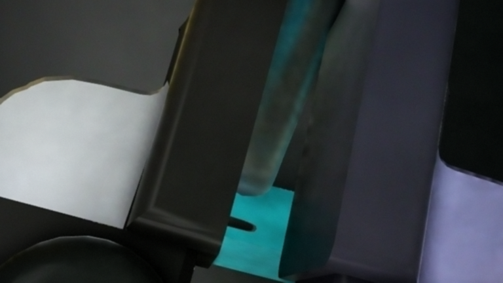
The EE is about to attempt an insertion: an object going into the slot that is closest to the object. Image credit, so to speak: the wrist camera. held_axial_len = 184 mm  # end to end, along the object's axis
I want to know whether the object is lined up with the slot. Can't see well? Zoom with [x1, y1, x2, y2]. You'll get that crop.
[150, 80, 330, 260]
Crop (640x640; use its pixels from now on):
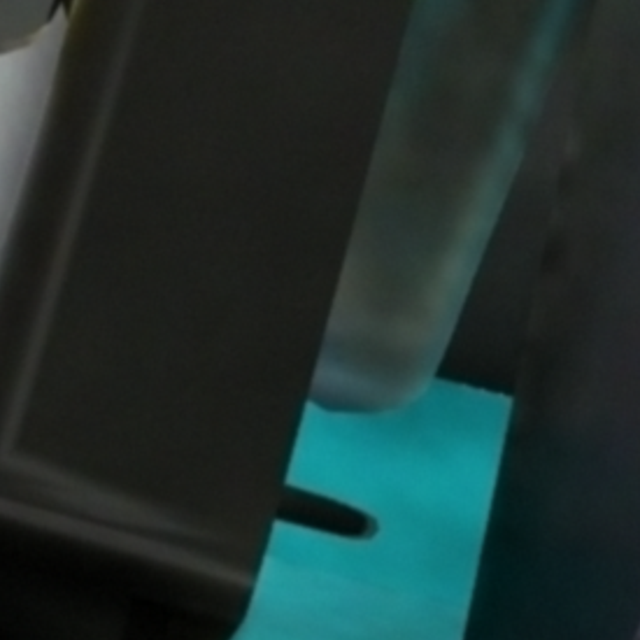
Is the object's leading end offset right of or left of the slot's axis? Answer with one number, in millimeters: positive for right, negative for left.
1
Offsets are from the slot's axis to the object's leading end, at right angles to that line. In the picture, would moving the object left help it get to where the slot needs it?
Yes
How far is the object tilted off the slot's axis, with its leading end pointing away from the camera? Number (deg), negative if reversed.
5
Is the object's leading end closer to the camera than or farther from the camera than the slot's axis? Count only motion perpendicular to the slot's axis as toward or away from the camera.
Farther
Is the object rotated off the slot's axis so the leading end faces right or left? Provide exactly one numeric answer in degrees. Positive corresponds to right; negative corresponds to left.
-1
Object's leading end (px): [308, 396]
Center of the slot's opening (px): [272, 499]
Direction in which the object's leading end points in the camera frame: [-0.12, 0.38, 0.92]
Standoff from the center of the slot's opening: 18 mm
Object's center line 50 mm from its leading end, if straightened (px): [399, 29]
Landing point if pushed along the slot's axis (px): [288, 477]
